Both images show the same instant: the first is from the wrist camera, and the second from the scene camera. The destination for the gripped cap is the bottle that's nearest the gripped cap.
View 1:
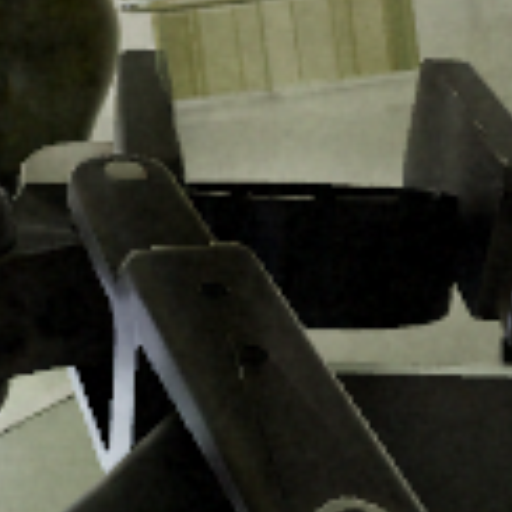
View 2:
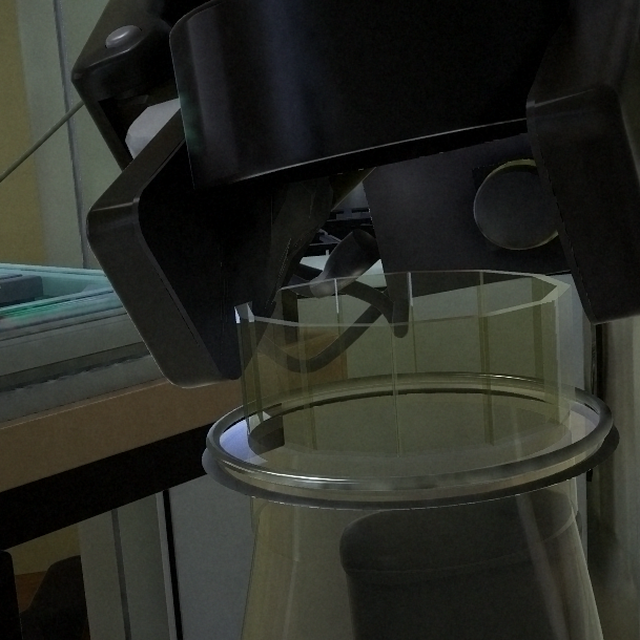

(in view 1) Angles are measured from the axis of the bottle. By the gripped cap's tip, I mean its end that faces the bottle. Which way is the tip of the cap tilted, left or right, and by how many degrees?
Right, 9.3 degrees

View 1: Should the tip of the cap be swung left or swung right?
It should be swung left.

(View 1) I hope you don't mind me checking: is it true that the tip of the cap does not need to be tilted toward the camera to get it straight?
No

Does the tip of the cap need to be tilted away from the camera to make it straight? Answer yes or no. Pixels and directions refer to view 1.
no
